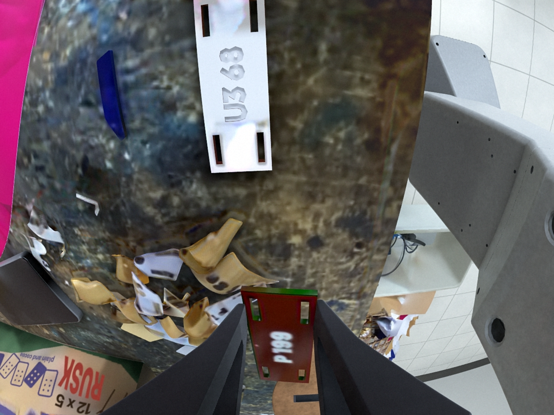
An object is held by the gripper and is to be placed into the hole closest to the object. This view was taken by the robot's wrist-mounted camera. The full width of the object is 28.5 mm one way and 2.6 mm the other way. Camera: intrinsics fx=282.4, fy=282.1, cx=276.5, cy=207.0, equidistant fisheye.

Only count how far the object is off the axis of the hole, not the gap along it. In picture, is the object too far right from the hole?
No

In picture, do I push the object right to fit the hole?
Yes

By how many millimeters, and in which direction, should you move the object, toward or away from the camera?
3 mm toward the camera

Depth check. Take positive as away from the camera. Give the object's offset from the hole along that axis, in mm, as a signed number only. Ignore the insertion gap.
+3

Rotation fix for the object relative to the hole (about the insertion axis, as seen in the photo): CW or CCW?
CCW

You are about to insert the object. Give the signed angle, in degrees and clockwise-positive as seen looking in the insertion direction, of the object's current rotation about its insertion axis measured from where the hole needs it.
+6°
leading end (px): [284, 379]
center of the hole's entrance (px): [320, 397]
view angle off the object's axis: 24 deg
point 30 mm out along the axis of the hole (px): [323, 379]
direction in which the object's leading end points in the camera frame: [0.04, 0.86, 0.51]
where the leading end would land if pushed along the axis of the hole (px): [285, 393]
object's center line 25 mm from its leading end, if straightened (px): [282, 360]
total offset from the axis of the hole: 22 mm
